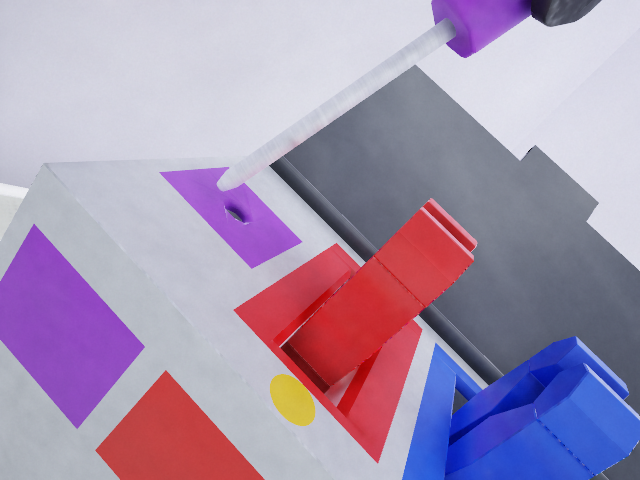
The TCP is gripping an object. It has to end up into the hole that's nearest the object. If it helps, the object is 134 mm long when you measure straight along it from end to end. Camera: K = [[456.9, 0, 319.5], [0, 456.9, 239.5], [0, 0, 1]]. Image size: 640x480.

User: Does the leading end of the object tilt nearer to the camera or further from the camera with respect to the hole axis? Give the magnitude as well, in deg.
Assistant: 14° nearer
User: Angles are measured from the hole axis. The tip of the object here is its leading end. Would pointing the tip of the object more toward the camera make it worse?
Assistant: Yes
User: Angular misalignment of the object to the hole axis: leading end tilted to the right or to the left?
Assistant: left
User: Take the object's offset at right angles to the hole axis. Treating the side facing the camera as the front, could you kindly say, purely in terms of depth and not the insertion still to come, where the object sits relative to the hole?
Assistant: In front of it
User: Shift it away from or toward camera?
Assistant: Away
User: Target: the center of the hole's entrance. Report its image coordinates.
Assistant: [238, 210]
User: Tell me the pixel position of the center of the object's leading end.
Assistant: [219, 187]
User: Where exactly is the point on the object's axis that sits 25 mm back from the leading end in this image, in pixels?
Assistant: [299, 132]
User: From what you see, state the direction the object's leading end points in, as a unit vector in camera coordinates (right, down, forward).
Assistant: [-0.83, 0.56, 0.07]
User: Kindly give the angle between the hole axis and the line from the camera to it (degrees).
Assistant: 65
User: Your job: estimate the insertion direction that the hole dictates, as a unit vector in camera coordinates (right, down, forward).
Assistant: [-0.63, 0.68, 0.36]
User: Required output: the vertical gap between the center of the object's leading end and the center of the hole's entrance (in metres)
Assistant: 0.0055
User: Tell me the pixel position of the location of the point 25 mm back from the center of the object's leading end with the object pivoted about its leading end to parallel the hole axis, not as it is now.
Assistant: [277, 111]
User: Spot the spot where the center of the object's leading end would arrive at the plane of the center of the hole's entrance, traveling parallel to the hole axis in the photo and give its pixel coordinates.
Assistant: [207, 203]
